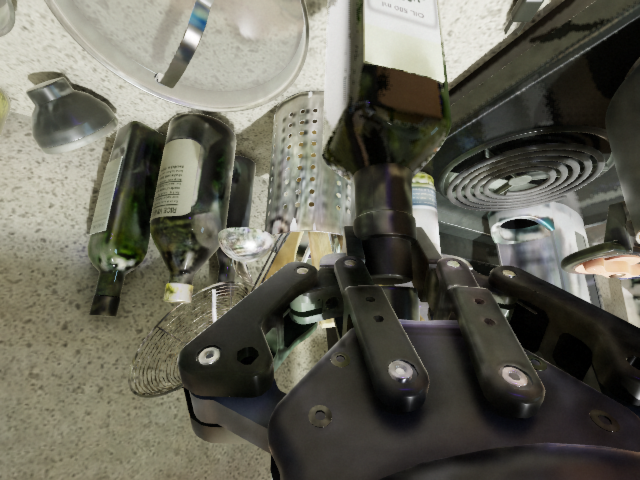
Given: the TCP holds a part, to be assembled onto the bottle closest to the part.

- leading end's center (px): (385, 288)
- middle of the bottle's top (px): (385, 280)
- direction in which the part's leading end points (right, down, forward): [0.02, -0.97, 0.23]
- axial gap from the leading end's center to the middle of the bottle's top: 3 mm
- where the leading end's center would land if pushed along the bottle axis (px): (385, 282)

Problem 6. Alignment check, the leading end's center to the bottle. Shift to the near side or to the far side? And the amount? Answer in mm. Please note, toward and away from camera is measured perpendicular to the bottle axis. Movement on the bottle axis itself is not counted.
Can't tell exactly from this view: somewhere between 13 mm to the near side and 2 mm to the near side. I'd look again from closer, or from another side.

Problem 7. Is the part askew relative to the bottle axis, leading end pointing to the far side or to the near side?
near side
